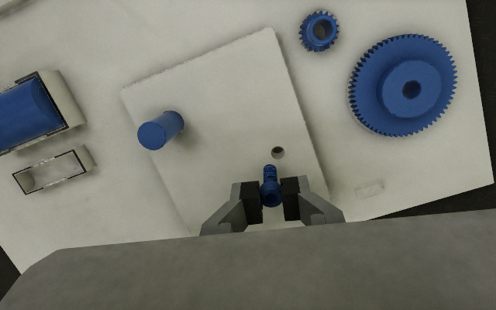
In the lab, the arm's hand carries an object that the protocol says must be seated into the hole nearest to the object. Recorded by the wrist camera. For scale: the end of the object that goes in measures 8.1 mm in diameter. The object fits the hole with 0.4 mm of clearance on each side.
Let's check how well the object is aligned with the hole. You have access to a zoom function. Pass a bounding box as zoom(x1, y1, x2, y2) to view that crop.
zoom(210, 130, 310, 230)
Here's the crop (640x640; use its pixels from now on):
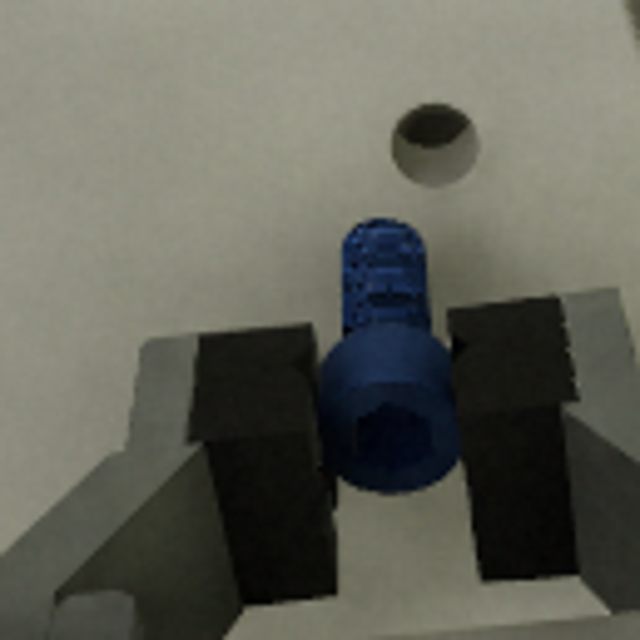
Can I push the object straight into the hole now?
Not yet. Swing the object's rear end 14° toward the viewer, pivoting on its leading end. Shift the object 5.9 mm to the right and 4.8 mm toward the viewer. Then slide it straight in.
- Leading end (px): (383, 249)
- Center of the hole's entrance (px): (435, 145)
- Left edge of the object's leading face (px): (340, 252)
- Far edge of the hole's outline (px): (437, 187)
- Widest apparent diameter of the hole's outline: 87 px
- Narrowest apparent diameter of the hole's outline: 82 px
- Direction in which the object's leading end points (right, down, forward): [0.04, -0.52, 0.85]
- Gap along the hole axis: 16.5 mm
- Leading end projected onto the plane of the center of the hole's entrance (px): (381, 193)
